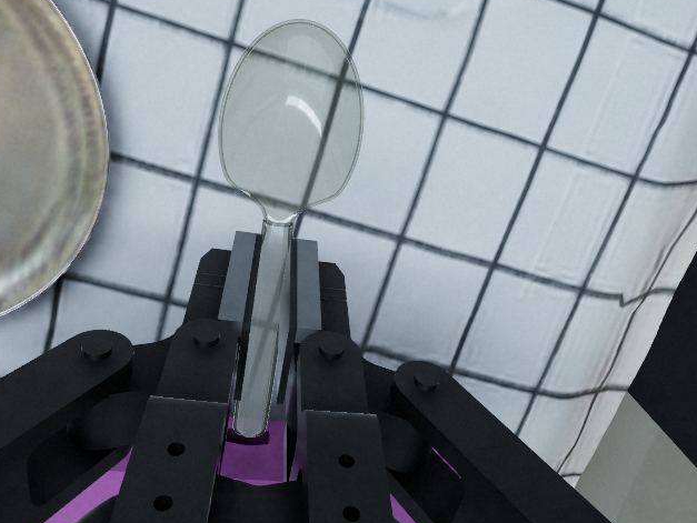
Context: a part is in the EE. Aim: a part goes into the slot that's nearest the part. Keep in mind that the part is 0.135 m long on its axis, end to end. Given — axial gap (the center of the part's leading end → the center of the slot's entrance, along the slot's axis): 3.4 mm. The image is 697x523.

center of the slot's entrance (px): [247, 437]
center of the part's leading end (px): [248, 436]
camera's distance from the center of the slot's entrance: 22.3 cm
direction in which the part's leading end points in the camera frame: [-0.18, 0.78, 0.60]
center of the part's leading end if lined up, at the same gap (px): [248, 430]
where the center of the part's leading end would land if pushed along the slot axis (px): [247, 443]
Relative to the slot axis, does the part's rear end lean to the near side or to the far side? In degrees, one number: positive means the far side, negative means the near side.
-1
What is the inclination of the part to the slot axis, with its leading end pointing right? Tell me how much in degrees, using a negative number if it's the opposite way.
0
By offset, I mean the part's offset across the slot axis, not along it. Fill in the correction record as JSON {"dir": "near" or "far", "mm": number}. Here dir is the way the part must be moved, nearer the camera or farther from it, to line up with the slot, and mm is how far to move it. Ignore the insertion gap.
{"dir": "far", "mm": 2.2}
